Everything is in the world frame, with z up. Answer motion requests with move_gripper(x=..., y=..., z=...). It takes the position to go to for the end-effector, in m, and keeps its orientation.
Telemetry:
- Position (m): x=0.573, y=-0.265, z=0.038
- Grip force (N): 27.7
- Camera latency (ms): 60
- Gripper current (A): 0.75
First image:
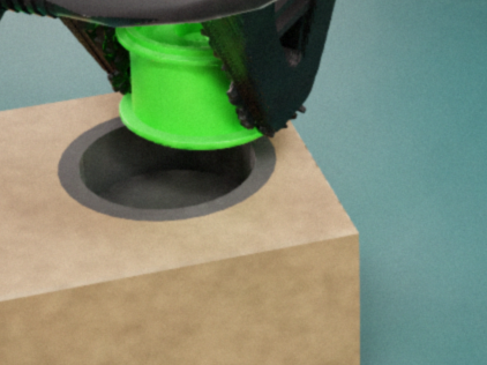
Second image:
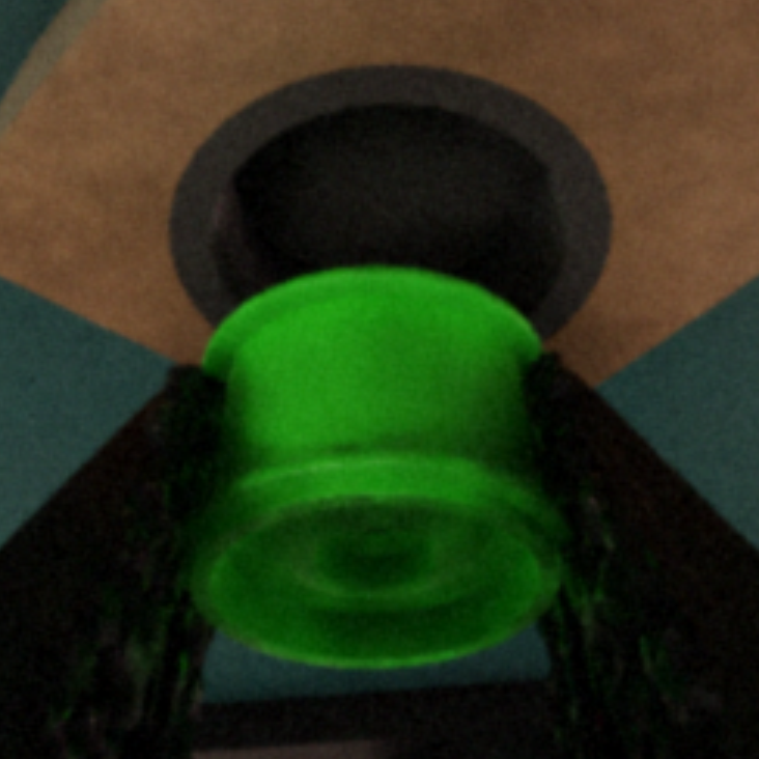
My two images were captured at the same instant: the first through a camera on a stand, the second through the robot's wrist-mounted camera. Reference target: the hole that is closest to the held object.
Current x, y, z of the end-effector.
x=0.573, y=-0.265, z=0.038
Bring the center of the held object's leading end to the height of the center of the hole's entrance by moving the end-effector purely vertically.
move_gripper(x=0.573, y=-0.265, z=0.032)
